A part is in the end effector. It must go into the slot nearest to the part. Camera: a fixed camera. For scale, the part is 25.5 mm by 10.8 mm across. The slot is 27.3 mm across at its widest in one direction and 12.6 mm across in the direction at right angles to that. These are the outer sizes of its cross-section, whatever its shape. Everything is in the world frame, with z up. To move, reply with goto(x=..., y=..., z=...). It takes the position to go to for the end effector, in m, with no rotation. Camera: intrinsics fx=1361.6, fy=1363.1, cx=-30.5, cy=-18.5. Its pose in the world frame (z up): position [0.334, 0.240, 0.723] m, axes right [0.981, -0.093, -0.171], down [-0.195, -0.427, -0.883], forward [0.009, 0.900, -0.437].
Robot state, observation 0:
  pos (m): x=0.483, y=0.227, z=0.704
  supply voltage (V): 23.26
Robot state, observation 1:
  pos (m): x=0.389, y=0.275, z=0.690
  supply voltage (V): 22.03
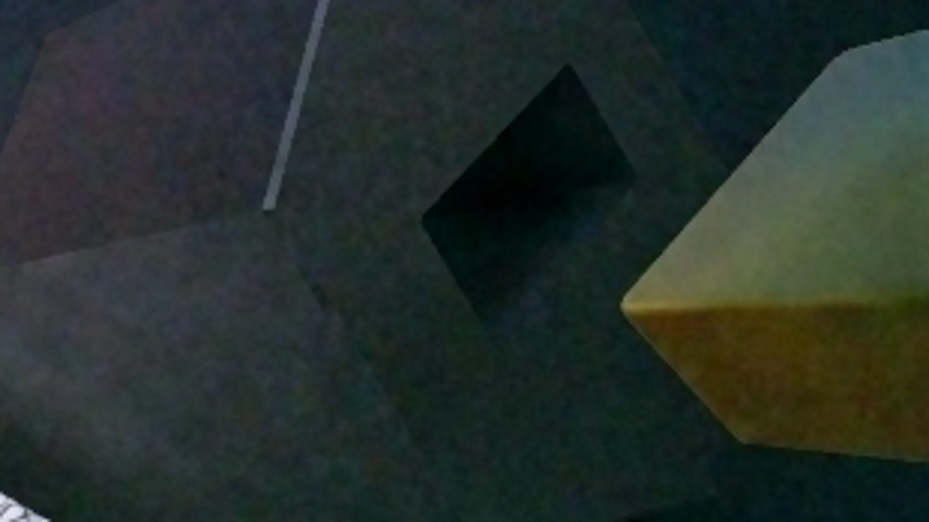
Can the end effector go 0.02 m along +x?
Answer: goto(x=0.409, y=0.275, z=0.690)
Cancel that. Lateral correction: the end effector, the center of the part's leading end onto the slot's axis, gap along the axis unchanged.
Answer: goto(x=0.400, y=0.284, z=0.690)
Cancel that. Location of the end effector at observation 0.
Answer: x=0.483, y=0.227, z=0.704
